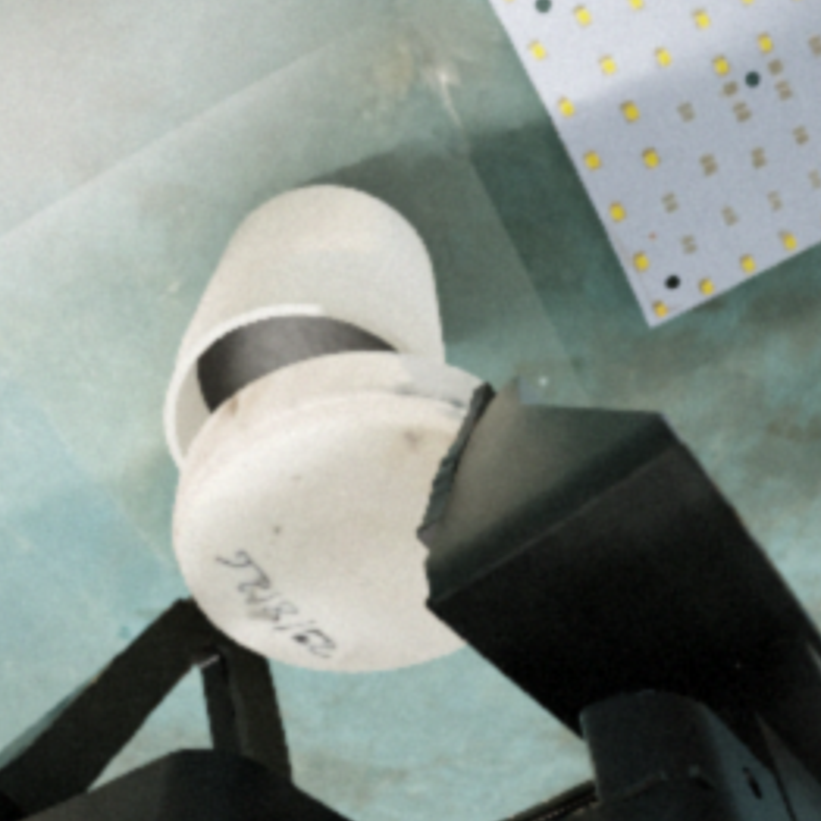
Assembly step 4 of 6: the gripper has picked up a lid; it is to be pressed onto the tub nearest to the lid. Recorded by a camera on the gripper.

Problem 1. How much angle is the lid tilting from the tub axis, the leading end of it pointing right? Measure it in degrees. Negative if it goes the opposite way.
-6
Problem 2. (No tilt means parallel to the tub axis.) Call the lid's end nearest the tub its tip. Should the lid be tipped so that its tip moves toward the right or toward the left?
Its tip should move toward the right.
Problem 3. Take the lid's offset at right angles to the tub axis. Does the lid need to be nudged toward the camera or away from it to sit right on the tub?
Toward it
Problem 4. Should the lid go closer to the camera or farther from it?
Closer
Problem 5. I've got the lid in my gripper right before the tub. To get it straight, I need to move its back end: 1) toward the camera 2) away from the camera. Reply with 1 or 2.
1
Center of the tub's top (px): (304, 433)
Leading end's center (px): (361, 499)
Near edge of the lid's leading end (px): (381, 348)
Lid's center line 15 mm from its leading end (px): (367, 562)
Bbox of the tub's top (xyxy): [164, 304, 447, 542]
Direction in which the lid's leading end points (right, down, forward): [-0.08, -0.51, 0.85]
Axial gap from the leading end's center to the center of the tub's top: 15.2 mm
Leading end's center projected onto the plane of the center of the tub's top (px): (363, 450)
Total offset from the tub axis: 11.5 mm
